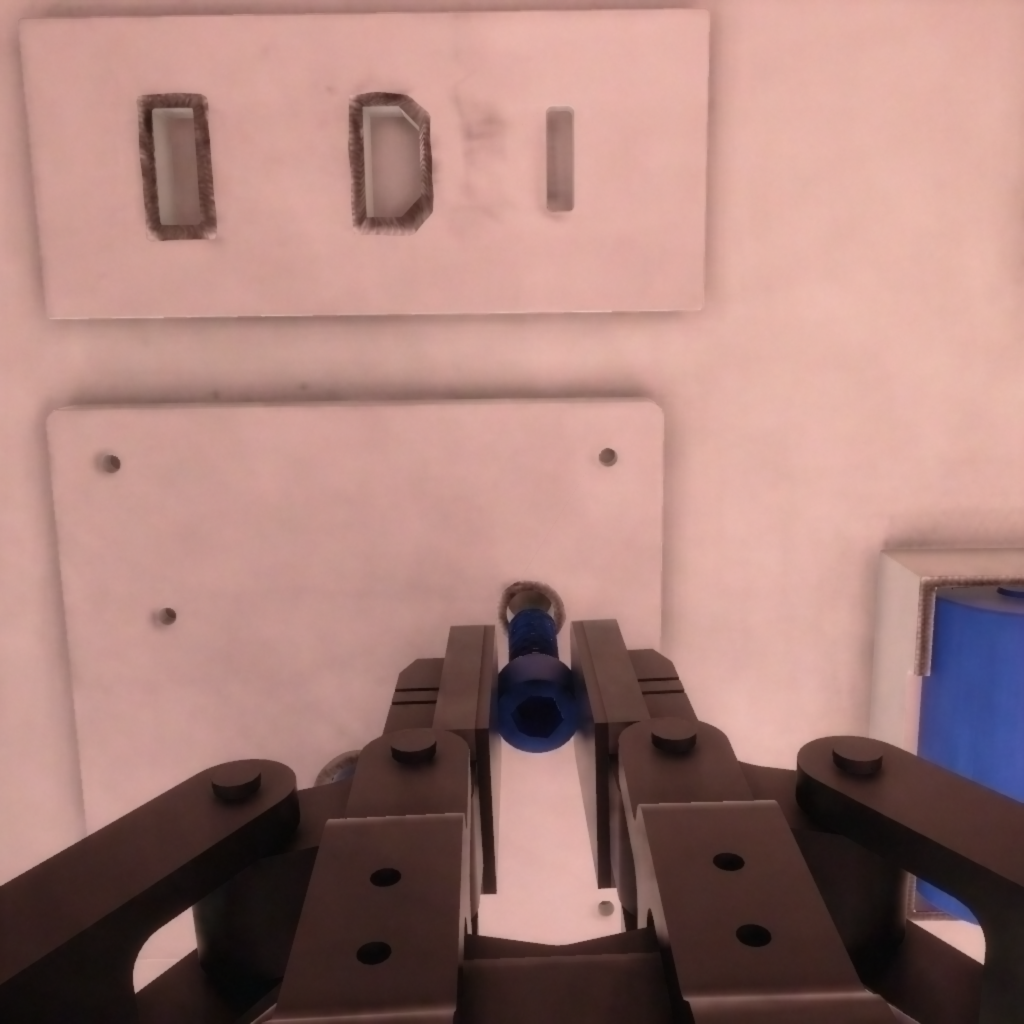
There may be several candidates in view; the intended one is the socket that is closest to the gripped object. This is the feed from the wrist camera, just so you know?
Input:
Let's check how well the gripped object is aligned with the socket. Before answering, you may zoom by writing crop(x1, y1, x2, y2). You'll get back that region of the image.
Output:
crop(430, 520, 650, 740)
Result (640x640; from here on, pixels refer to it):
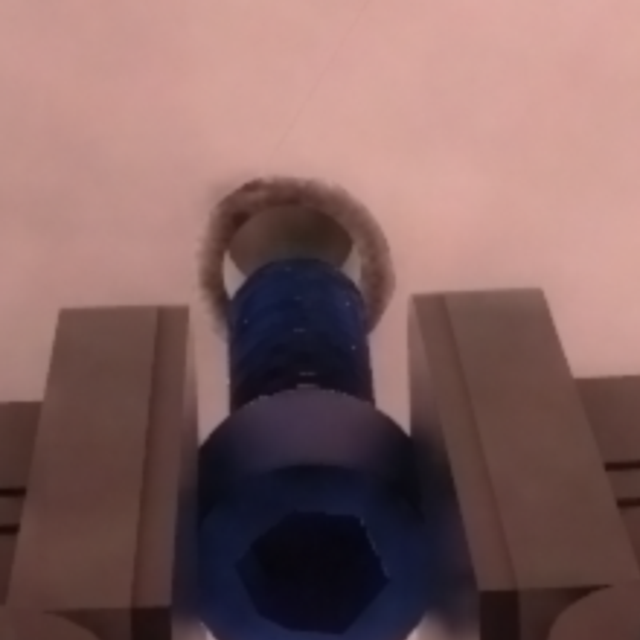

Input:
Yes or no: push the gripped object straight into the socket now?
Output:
No. Swing the gripped object's rear end 9.7 deg toward the camera, pivoting on its leading end. Move the gripped object 0.20 cm away from the camera. Then slide it straight in.

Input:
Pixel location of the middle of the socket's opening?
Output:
(292, 271)

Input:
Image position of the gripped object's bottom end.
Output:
(296, 316)

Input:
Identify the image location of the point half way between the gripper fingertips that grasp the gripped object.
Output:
(312, 528)

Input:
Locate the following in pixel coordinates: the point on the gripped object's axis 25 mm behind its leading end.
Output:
(310, 542)

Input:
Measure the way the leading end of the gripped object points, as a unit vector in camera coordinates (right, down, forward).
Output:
[-0.01, -0.35, 0.93]

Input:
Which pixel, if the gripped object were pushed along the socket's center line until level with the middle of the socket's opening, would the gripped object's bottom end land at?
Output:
(291, 241)

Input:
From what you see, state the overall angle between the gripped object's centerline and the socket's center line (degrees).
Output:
9.7 deg
